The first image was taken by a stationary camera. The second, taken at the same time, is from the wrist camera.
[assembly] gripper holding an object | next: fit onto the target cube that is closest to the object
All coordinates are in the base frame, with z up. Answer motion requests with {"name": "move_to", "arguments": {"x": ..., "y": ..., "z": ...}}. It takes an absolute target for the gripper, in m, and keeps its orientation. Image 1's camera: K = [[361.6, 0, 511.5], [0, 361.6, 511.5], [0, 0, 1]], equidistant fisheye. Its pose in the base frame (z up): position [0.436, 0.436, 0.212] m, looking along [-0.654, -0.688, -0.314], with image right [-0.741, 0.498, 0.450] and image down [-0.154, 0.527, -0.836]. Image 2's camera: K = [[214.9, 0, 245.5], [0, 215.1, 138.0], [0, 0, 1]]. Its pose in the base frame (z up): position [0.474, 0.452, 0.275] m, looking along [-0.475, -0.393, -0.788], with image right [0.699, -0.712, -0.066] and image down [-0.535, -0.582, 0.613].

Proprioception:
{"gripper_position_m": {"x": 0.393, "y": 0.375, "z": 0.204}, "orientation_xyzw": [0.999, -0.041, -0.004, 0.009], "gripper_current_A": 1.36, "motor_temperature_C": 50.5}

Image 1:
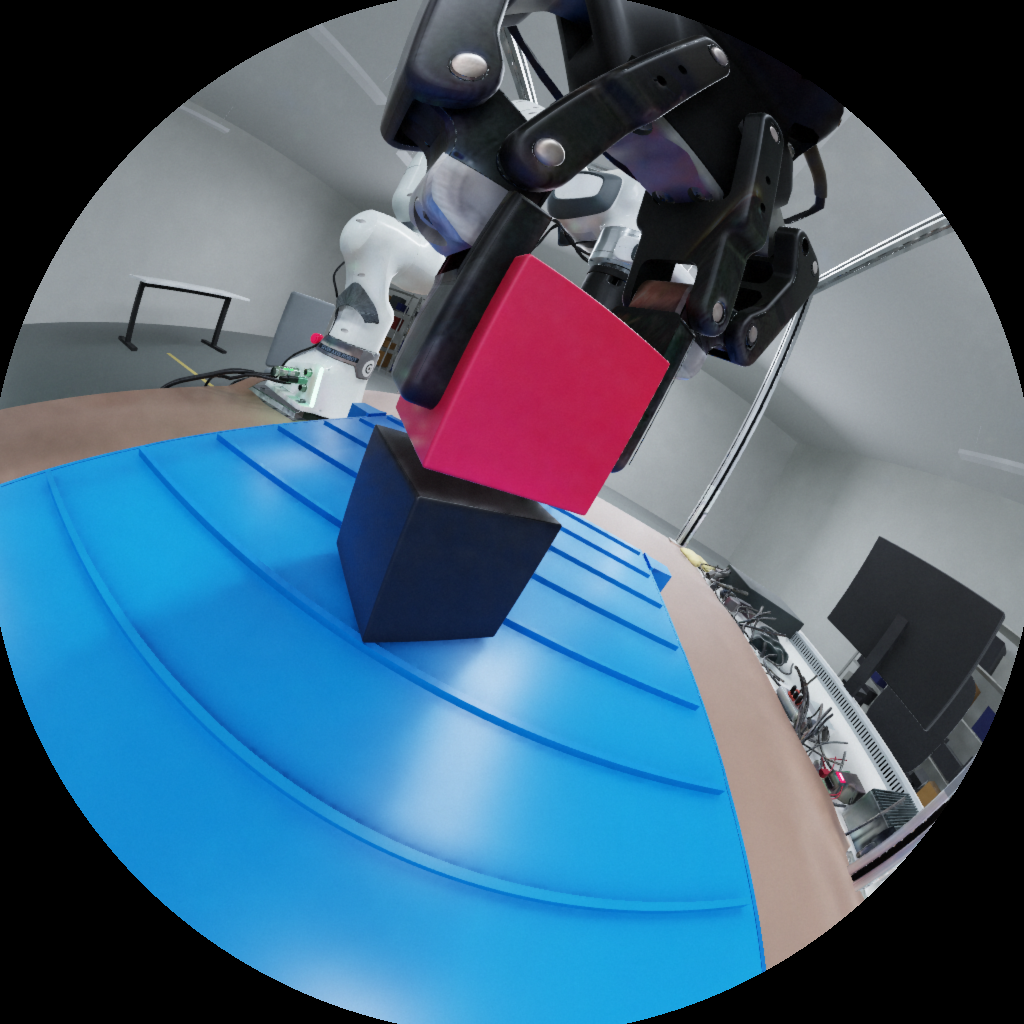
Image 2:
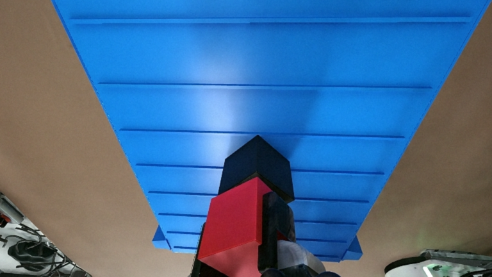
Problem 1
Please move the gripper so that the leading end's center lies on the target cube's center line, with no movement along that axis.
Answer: {"name": "move_to", "arguments": {"x": 0.394, "y": 0.372, "z": 0.204}}
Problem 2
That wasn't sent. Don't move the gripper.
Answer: {"name": "move_to", "arguments": {"x": 0.393, "y": 0.375, "z": 0.204}}
